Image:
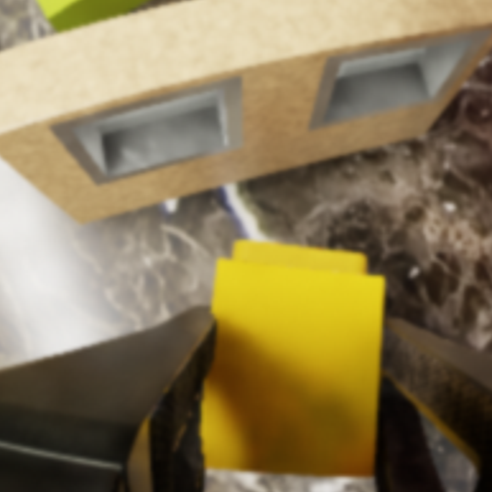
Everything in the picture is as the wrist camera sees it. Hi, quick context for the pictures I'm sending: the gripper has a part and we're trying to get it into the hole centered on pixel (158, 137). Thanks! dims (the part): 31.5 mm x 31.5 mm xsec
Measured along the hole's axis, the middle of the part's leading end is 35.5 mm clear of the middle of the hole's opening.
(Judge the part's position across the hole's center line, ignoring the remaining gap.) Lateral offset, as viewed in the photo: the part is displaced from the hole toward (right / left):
Right
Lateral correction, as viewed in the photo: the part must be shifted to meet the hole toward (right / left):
Left
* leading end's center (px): (296, 260)
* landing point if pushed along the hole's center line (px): (252, 112)
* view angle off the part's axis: 78°
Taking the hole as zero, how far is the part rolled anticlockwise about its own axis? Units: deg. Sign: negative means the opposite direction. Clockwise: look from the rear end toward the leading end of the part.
-2
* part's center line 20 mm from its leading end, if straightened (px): (324, 349)
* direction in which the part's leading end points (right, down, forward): [0.06, -0.95, 0.32]
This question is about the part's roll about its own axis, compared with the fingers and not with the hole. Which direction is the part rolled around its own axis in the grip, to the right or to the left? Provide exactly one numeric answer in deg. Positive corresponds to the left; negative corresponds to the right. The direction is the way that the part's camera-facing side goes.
1
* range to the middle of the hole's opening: 12.9 cm
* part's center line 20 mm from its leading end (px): (288, 353)
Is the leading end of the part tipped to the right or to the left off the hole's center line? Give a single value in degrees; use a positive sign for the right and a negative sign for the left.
22
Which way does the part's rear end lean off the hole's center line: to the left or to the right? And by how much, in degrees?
left, 22°
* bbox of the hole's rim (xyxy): [70, 88, 228, 177]
